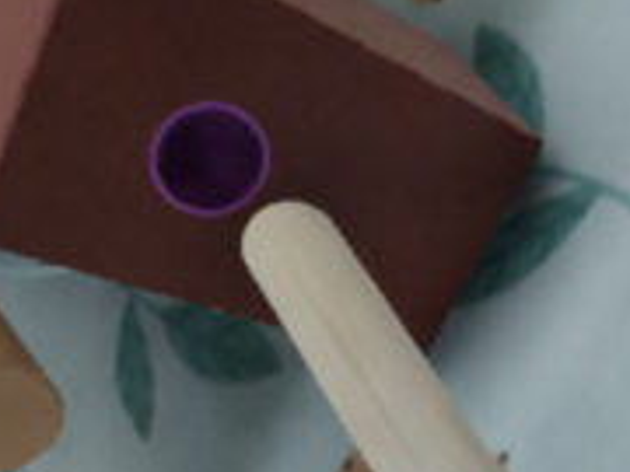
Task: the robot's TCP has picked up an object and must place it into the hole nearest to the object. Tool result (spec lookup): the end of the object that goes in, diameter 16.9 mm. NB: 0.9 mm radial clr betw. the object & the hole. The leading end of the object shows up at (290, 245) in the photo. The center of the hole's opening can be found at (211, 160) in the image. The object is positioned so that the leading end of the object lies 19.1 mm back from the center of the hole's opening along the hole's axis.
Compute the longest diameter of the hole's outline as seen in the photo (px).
106

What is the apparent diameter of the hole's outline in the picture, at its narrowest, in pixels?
100

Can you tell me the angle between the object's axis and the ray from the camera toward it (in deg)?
32

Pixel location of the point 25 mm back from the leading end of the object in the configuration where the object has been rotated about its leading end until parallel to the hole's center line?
(364, 329)

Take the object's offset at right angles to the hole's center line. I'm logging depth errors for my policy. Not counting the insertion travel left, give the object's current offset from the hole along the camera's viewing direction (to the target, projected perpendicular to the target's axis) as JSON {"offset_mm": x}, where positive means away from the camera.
{"offset_mm": 6.6}

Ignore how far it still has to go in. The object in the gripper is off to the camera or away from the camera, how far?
Away from the camera, 6.6 mm.

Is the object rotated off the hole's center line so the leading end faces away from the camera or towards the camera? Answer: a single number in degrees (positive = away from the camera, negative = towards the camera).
9

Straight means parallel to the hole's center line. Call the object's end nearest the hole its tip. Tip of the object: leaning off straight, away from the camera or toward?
Away

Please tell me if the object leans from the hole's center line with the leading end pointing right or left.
Right

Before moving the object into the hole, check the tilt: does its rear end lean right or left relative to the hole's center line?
Left
